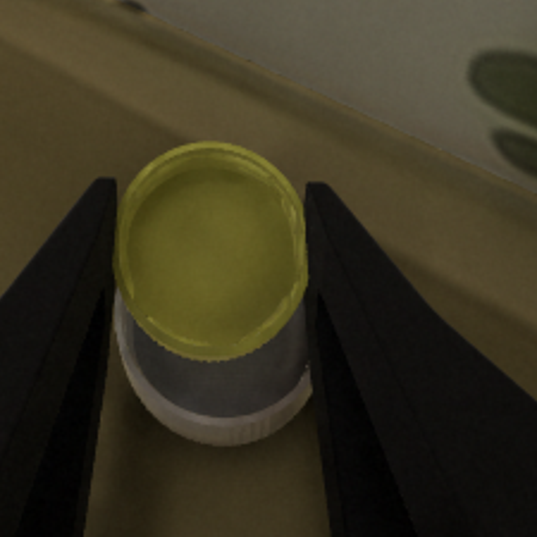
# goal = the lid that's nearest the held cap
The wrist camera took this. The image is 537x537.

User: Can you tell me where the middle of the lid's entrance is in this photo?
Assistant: [221, 300]
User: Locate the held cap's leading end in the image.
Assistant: [210, 255]
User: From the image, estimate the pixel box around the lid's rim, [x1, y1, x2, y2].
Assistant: [120, 206, 324, 418]
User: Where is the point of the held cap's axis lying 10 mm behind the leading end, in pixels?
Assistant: [211, 241]
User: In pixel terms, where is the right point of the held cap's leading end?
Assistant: [302, 255]
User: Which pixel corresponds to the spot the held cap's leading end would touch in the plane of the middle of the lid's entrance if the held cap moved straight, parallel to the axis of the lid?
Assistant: [211, 320]
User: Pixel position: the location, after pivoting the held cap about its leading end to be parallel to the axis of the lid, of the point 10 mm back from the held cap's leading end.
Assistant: [209, 222]
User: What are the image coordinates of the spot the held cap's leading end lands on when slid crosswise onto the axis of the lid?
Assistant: [221, 234]
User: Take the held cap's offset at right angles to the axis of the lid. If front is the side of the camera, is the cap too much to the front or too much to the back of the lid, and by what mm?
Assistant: Too much to the front, 3.4 mm.
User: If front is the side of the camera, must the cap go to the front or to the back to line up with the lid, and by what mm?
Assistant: To the back, 3.4 mm.
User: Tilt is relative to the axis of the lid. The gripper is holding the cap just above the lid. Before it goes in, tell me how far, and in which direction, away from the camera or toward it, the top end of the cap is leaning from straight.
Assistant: 16 degrees, toward the camera
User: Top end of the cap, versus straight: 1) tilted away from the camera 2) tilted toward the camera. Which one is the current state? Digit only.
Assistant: 2
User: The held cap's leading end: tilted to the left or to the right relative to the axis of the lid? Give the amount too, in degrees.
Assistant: left, 2 degrees
